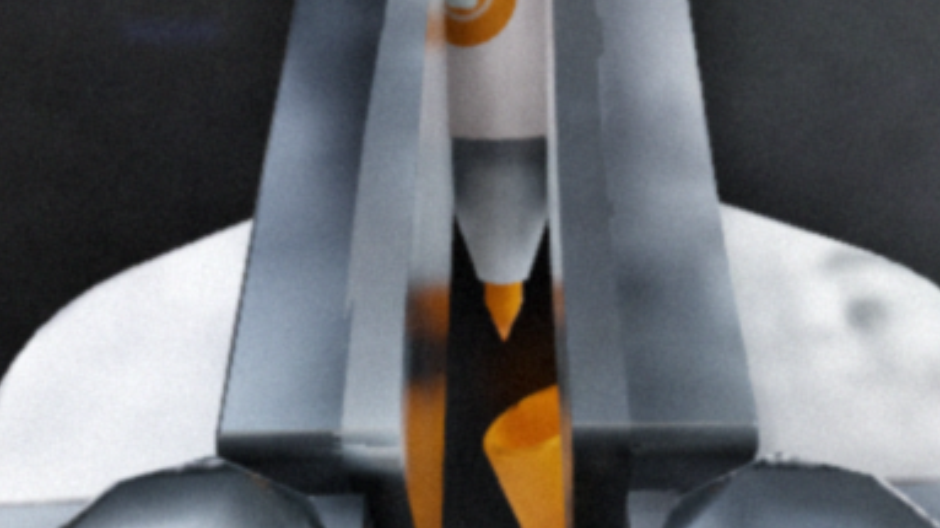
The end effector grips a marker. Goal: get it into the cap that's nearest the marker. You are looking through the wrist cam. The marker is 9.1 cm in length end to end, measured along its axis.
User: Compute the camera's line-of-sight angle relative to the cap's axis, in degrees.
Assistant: 67.0°
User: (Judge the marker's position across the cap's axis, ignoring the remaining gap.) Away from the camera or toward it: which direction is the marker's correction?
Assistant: Away from the camera.
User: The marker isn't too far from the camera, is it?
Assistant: No, it isn't.
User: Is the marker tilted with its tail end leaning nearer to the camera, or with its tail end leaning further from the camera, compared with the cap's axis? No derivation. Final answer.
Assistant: nearer
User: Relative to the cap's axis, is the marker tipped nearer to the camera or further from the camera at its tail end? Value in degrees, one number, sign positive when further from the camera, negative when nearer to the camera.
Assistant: -4.3
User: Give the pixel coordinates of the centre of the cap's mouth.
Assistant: (544, 416)
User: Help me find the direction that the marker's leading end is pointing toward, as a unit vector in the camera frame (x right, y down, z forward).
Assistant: [0.02, 0.99, 0.17]
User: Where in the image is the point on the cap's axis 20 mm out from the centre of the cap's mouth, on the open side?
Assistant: (436, 183)
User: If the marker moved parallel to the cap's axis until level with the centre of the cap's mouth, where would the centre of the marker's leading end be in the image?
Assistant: (547, 435)
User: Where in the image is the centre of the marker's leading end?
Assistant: (504, 342)
